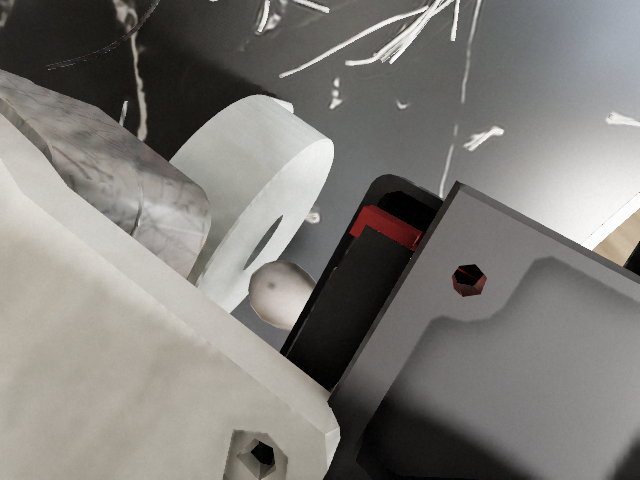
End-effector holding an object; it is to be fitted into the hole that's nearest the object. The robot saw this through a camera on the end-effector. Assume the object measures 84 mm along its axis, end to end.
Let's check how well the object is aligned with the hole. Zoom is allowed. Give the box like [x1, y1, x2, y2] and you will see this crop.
[130, 170, 320, 360]
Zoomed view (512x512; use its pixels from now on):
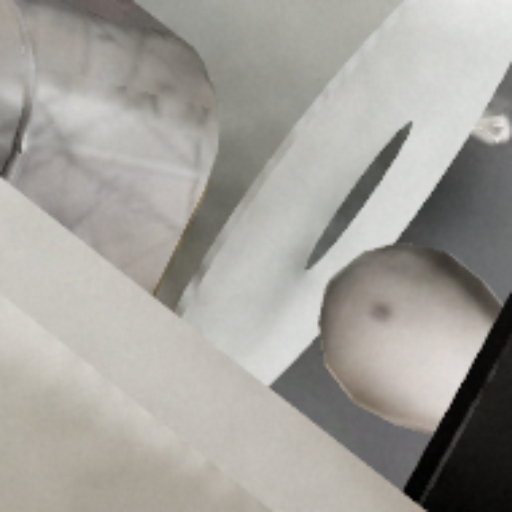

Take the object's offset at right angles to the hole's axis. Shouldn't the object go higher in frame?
Yes

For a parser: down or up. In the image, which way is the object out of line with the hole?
down

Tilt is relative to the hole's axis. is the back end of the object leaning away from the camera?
no

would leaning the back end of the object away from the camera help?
yes

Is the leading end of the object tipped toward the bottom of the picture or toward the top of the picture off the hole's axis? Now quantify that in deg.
down, 3 deg

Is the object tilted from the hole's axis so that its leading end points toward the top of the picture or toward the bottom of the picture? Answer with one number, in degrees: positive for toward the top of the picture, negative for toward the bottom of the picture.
-3
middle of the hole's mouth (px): [359, 195]
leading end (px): [333, 283]
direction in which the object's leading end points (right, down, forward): [-0.80, -0.50, 0.32]
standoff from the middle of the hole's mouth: 3.4 mm
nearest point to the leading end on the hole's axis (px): [385, 215]
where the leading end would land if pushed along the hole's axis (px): [307, 263]
